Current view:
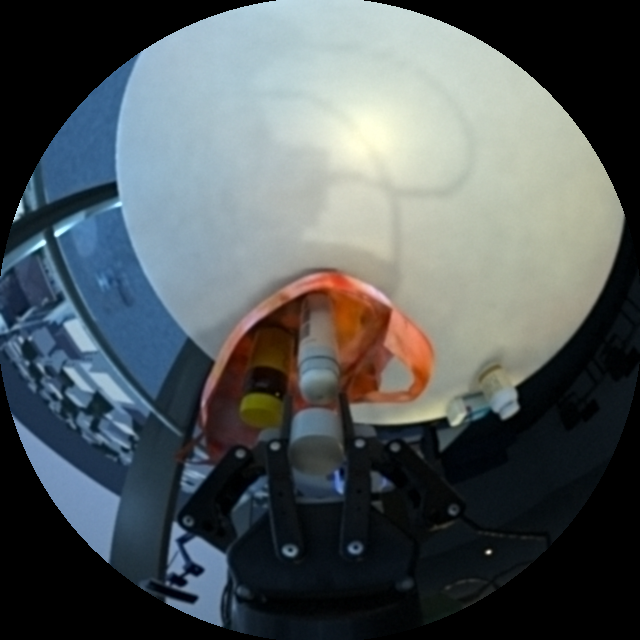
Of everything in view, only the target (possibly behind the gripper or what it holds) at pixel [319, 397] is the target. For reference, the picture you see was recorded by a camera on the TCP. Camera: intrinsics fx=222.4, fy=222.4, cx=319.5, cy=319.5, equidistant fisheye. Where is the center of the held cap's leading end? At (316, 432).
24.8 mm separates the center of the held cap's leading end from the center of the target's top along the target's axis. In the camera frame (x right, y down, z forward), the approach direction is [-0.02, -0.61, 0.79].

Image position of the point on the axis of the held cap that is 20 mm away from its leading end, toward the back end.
(317, 457)

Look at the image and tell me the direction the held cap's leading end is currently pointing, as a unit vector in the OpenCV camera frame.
[-0.01, -0.33, 0.94]

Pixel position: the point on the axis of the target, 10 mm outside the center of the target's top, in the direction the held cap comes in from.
(319, 410)

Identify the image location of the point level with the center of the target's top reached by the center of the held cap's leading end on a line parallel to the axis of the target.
(316, 400)

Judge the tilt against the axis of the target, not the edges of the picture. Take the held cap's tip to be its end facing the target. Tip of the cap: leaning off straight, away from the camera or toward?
Away

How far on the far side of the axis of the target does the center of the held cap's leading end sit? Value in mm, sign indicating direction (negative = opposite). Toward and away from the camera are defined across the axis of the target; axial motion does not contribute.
3.9

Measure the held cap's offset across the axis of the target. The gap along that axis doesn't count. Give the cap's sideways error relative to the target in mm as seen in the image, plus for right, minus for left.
-2.1 mm

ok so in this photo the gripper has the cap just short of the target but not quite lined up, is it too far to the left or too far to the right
too far to the left
